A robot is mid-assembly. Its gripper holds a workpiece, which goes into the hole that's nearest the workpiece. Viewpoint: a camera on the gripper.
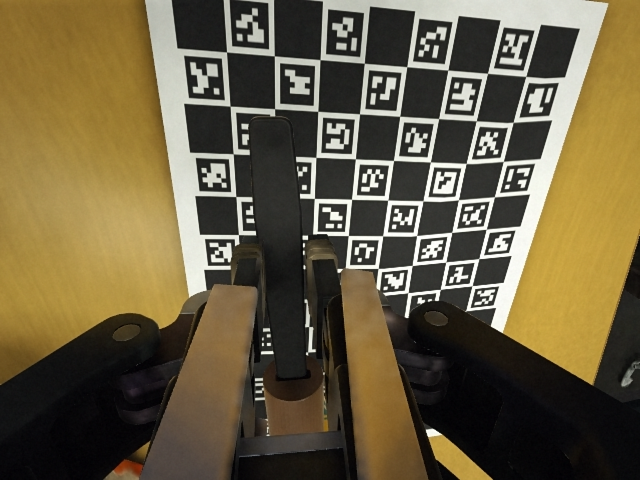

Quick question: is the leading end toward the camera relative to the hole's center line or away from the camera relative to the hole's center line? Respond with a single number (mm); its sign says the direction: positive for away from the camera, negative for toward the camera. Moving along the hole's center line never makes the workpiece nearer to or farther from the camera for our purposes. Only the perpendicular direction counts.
-2.8
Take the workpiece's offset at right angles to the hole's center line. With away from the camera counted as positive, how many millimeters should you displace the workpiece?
2.8 mm
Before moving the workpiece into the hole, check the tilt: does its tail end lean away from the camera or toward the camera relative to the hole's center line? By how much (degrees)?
Away, 0.6°
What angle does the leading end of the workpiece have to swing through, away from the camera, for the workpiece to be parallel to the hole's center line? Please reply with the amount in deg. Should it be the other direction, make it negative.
0.6
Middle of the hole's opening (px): (293, 375)
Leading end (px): (292, 375)
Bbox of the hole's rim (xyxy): [275, 369, 311, 381]
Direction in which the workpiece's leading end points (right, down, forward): [0.02, 0.89, 0.46]
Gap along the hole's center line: 3.1 mm
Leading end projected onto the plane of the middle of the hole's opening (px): (292, 380)
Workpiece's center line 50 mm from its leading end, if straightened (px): (285, 276)
